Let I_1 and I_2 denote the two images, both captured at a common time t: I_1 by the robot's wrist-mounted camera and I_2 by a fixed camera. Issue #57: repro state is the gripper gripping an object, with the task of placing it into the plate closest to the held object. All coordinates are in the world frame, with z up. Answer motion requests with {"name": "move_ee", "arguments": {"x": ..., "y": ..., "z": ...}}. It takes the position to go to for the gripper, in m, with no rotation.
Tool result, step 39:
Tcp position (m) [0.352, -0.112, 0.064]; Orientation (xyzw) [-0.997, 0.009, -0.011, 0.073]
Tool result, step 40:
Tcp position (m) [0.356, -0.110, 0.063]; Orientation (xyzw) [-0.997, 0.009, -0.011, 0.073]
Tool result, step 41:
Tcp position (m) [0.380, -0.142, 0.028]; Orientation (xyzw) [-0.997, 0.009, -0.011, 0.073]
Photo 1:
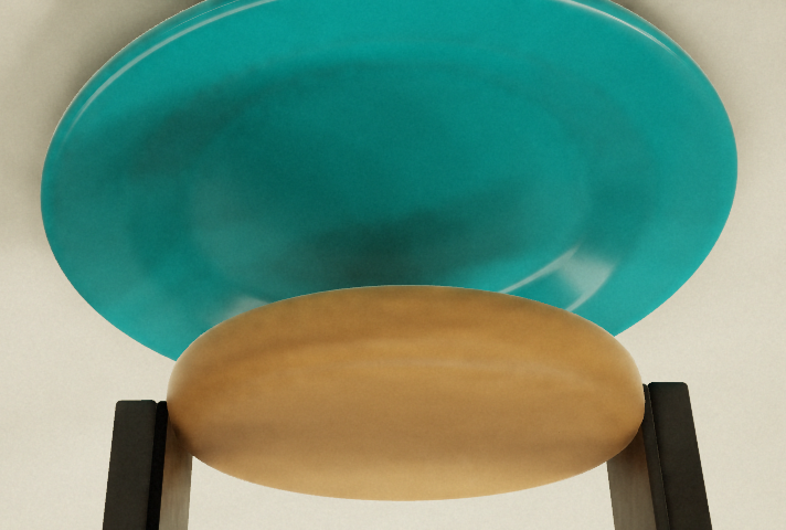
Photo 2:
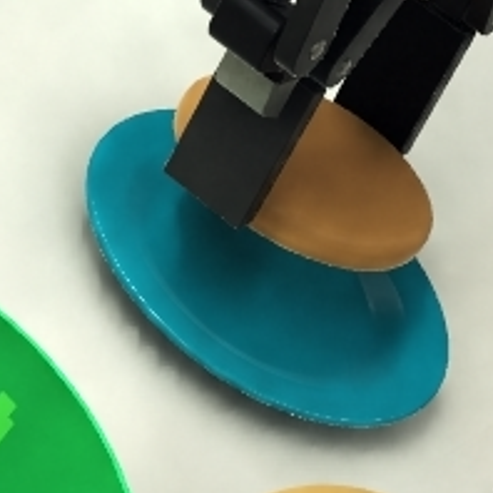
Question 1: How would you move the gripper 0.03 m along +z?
{"name": "move_ee", "arguments": {"x": 0.380, "y": -0.142, "z": 0.058}}
